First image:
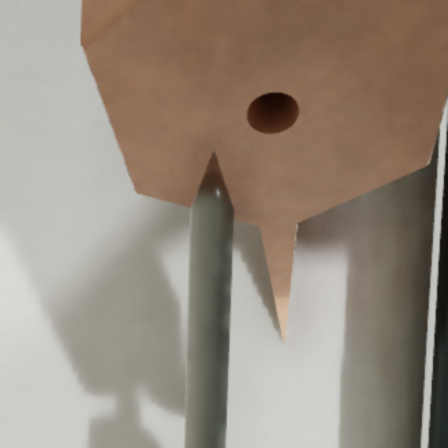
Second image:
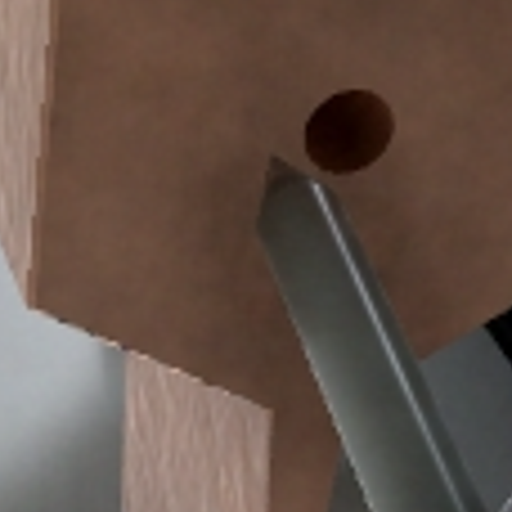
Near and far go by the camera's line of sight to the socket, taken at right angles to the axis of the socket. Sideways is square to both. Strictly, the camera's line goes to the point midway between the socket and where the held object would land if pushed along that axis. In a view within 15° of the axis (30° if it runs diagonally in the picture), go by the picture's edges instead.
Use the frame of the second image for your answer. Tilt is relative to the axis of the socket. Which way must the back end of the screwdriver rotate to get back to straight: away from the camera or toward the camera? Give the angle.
Toward the camera, 6°
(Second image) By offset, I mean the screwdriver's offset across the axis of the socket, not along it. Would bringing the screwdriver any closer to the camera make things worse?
Yes
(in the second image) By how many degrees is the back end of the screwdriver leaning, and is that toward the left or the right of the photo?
7°, toward the left.
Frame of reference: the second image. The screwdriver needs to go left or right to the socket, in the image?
Right
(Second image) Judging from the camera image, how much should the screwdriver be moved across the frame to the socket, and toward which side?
5.0 mm toward the right
